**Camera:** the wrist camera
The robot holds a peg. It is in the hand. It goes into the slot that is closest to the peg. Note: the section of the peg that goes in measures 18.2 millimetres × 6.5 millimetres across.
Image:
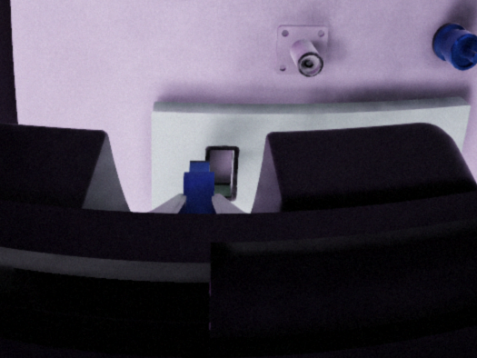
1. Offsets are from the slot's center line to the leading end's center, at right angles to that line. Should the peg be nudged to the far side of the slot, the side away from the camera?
Yes

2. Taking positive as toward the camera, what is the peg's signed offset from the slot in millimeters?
+2.8 mm

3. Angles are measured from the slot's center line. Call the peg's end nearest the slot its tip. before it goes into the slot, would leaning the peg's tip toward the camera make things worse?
yes
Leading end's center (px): (200, 182)
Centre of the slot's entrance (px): (221, 174)
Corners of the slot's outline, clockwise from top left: (209, 149), (234, 150), (231, 197), (207, 197)
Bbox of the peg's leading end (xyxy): [189, 160, 209, 203]
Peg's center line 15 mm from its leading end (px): (199, 209)
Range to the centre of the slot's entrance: 18.9 cm
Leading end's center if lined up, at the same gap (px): (221, 188)
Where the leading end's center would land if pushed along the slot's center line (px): (200, 168)
